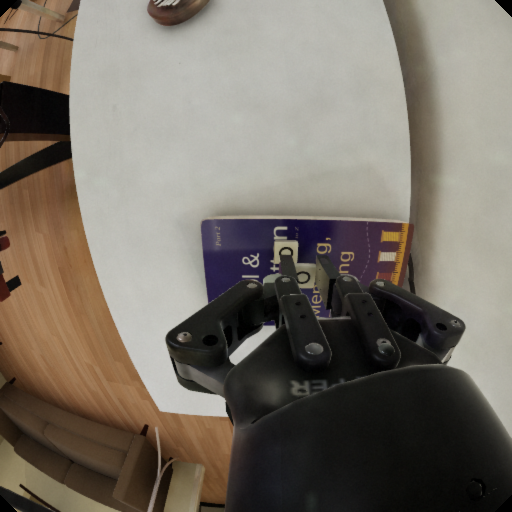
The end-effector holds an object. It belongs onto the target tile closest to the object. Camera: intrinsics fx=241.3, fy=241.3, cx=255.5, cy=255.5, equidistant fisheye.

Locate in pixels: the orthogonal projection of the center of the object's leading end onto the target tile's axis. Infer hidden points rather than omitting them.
(289,263)
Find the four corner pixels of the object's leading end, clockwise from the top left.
(289,262), (316,263), (312,285), (287,285)
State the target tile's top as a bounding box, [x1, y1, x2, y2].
[274, 241, 298, 264]
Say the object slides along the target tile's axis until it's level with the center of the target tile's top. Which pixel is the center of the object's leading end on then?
(297,263)
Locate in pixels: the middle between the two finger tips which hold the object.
(302,268)
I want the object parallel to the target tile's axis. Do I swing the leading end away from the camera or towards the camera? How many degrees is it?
Can't tell exactly from this view: somewhere between 3.0 degrees away and 31.0 degrees away. A closer look or another angle would help.
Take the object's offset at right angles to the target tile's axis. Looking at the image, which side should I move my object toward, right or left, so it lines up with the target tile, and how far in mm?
Left, 6.4 mm
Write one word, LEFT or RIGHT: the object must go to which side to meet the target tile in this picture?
LEFT
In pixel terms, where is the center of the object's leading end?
(301,274)
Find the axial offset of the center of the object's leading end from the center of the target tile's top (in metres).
0.0227
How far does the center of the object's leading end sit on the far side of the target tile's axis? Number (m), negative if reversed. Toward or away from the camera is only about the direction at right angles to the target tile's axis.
0.0114
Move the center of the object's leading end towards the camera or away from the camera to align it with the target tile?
Towards
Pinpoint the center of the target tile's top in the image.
(286,253)
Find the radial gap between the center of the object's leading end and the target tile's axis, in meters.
0.0130
